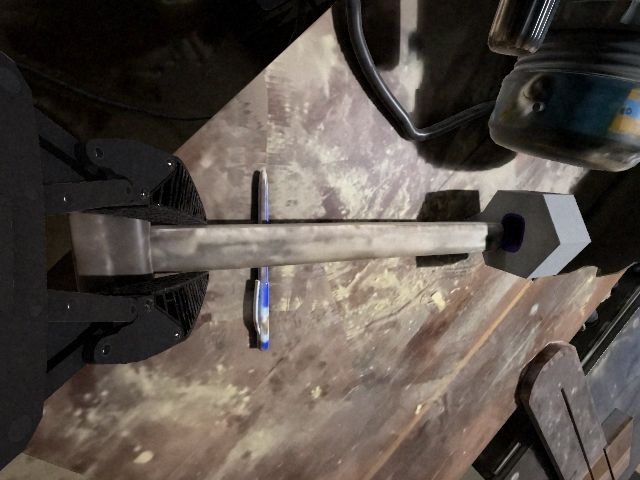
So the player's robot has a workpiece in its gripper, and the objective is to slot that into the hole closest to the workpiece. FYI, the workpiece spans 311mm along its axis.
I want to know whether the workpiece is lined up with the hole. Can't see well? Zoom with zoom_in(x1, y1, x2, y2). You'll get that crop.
zoom_in(420, 150, 560, 290)
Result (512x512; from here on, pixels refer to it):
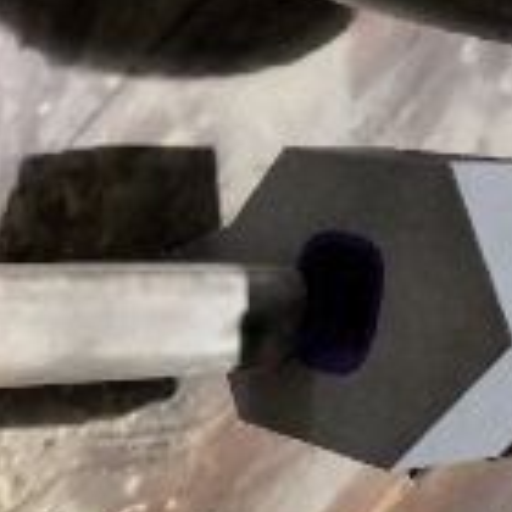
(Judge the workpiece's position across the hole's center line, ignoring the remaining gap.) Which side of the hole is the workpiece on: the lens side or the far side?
the far side
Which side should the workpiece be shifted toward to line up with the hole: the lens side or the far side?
the lens side
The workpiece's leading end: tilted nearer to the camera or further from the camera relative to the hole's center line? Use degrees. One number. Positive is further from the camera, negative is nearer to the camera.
+1
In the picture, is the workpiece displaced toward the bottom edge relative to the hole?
Yes
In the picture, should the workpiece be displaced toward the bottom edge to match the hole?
No
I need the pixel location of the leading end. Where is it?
(275, 315)
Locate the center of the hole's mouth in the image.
(333, 303)
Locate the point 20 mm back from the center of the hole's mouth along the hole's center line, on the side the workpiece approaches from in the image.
(273, 306)
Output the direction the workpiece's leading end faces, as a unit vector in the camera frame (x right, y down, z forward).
[0.91, -0.04, 0.41]
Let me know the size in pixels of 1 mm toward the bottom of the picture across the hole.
4.2
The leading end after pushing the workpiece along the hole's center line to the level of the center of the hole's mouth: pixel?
(285, 315)
